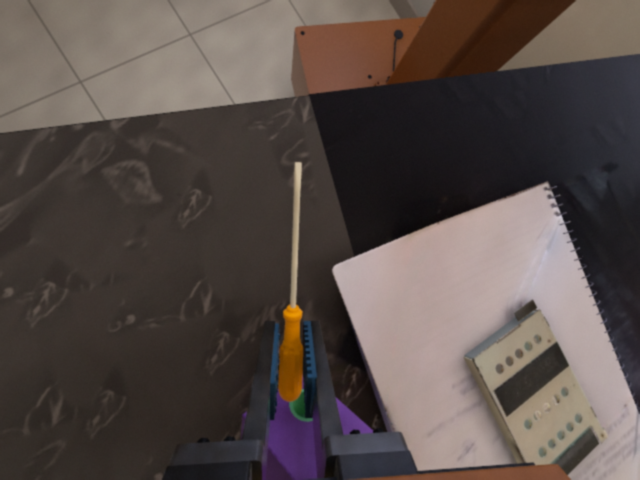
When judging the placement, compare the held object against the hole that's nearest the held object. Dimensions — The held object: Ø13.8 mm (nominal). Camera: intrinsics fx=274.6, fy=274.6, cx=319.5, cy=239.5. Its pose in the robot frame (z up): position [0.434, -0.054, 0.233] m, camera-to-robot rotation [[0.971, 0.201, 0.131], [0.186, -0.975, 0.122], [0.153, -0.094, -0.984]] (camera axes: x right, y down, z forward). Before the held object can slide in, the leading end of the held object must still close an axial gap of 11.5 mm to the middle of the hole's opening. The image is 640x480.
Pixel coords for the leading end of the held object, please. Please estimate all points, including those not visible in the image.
(290, 396)
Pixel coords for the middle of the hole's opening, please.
(306, 404)
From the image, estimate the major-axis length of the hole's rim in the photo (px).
28
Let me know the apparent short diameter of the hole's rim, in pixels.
26
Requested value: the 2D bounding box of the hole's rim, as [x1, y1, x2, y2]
[292, 391, 320, 418]
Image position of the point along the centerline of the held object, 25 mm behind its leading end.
(291, 360)
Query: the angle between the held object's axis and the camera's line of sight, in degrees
45
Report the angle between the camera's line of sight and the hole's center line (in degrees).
38
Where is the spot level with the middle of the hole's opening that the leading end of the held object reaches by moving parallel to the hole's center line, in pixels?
(287, 409)
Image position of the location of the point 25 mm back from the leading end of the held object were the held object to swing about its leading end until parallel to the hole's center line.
(294, 364)
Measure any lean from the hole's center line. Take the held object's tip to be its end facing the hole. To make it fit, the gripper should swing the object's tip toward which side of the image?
Left
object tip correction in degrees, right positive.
-6
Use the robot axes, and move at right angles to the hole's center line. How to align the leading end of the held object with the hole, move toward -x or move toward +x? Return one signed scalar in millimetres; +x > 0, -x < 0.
+11.3
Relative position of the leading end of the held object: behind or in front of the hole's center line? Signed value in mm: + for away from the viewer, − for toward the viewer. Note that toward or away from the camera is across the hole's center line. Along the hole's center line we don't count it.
-5.5
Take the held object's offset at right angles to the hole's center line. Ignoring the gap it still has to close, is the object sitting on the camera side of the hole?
Yes
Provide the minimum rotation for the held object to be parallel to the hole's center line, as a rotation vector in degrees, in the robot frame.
[6, 3, -4]
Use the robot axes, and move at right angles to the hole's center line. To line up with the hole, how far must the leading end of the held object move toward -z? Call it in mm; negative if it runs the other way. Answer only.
+3.1
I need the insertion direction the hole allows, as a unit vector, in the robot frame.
[0.09, -0.88, -0.47]
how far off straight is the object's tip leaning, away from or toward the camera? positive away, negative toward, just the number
-6°
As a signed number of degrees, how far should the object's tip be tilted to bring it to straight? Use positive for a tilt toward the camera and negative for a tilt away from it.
-6°
